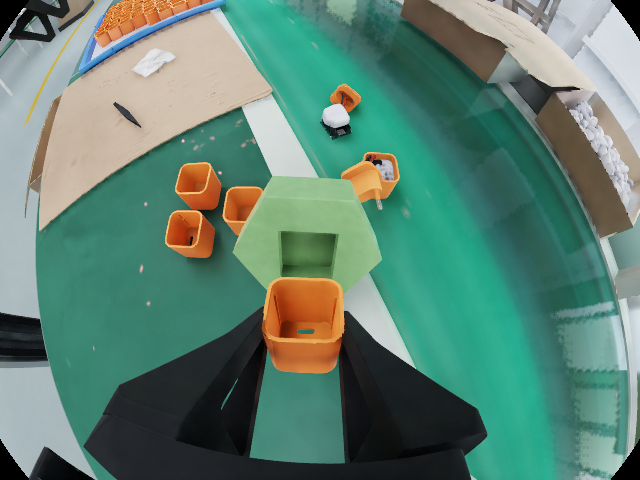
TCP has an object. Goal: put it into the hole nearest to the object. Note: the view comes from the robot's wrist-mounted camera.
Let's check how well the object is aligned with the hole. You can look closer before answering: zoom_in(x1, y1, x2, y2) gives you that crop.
zoom_in(190, 140, 420, 370)
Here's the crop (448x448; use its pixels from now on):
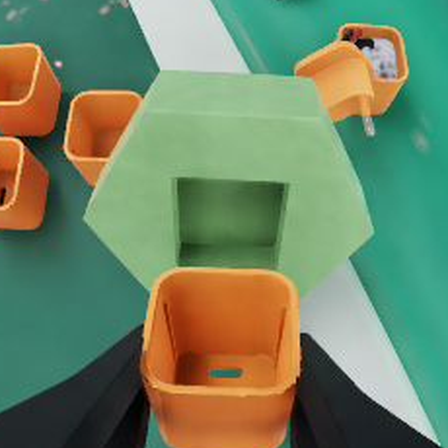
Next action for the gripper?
Shift the object 1 mm to the left and 2 mm away from the viewer. Then slide it straight in.
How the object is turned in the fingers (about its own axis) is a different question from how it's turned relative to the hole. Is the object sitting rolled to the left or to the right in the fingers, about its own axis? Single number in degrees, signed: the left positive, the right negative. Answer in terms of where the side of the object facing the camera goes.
2
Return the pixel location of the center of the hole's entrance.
(228, 228)
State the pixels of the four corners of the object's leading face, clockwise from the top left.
(168, 264), (283, 268), (273, 351), (180, 347)
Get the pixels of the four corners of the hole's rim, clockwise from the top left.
(171, 176), (290, 182), (277, 272), (175, 267)
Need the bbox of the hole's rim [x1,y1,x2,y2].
[171, 176, 290, 272]
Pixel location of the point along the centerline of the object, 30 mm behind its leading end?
(219, 421)
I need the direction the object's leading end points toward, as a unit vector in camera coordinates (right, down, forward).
[0.01, -0.64, 0.77]
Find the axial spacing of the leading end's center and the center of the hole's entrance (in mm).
34 mm
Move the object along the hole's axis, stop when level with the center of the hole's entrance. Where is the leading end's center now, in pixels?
(230, 224)
